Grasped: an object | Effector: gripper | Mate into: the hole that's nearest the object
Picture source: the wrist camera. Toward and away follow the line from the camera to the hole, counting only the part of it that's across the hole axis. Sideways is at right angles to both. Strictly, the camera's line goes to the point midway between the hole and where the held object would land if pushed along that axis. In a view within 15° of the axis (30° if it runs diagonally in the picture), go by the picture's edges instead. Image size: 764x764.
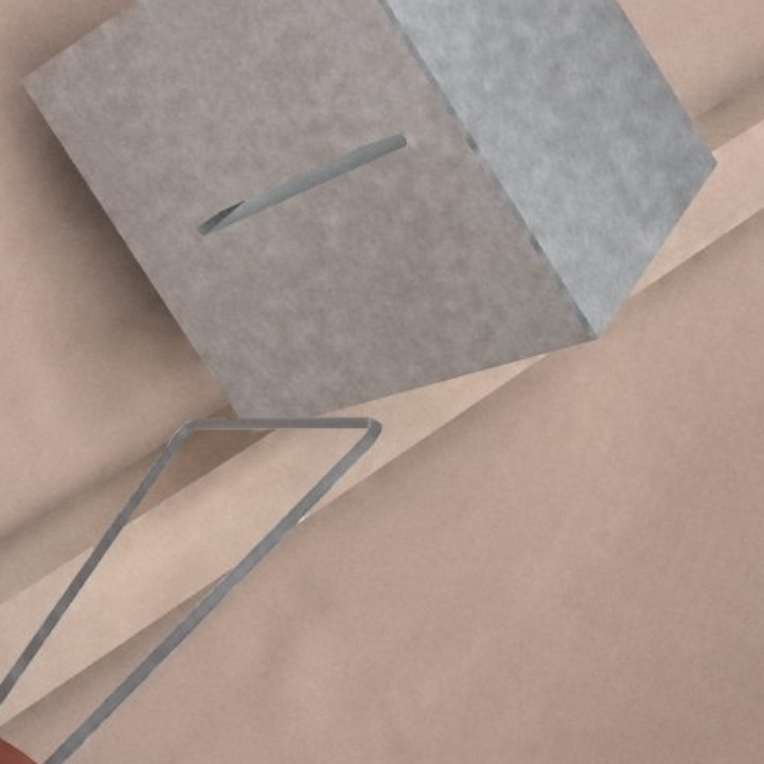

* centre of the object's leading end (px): [278, 418]
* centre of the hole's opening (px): [293, 187]
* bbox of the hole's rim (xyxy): [199, 138, 405, 232]
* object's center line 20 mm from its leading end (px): [177, 548]
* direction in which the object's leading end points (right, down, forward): [0.62, -0.64, 0.44]
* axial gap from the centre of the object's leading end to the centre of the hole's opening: 38.7 mm
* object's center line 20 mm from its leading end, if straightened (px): [184, 521]

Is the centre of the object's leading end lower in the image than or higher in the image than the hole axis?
lower

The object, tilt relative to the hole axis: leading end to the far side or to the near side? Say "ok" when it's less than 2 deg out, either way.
near side

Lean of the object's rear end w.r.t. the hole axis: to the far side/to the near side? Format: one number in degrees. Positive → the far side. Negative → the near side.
17

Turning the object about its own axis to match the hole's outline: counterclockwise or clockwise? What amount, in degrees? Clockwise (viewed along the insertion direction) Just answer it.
1 deg counterclockwise

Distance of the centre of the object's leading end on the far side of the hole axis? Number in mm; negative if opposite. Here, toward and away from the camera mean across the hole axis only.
-7.3
